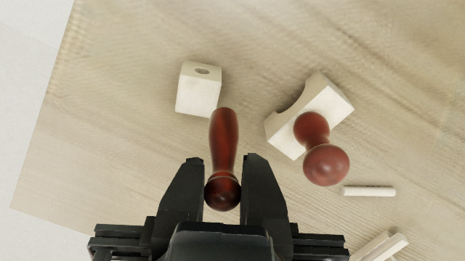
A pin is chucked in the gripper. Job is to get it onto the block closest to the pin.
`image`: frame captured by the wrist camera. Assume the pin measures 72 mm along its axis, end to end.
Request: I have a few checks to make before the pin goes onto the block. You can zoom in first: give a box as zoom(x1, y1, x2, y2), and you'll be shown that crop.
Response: zoom(160, 30, 330, 200)
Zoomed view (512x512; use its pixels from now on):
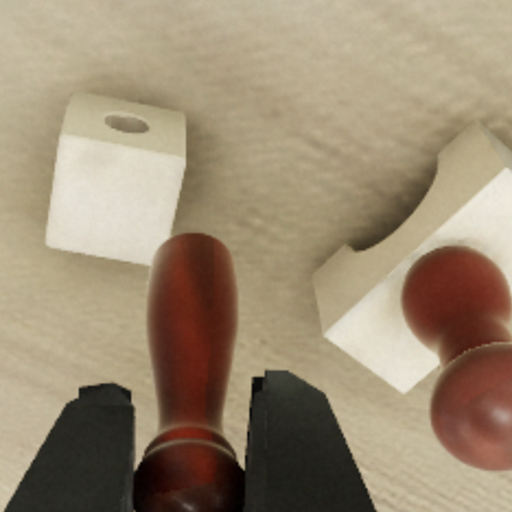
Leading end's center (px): [193, 265]
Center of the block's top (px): [113, 205]
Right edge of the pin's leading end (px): [234, 269]
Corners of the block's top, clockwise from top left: [59, 135], [186, 160], [162, 270], [43, 248]
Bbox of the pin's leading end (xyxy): [151, 230, 234, 298]
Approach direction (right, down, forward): [-0.01, -0.54, 0.84]
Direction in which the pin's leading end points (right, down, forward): [-0.01, -0.61, 0.79]
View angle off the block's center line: 27°
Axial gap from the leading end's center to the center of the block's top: 19.8 mm
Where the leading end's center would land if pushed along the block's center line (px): [194, 222]
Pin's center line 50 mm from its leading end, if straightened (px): [188, 412]

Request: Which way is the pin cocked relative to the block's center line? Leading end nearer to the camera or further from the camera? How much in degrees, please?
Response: Nearer, 5°

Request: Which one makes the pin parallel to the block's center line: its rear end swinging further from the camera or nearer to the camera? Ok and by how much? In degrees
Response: Nearer, 5°

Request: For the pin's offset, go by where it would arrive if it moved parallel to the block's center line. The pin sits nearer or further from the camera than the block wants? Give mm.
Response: Further, 2.0 mm.

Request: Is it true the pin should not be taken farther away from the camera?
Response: Yes
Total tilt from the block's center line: 5°
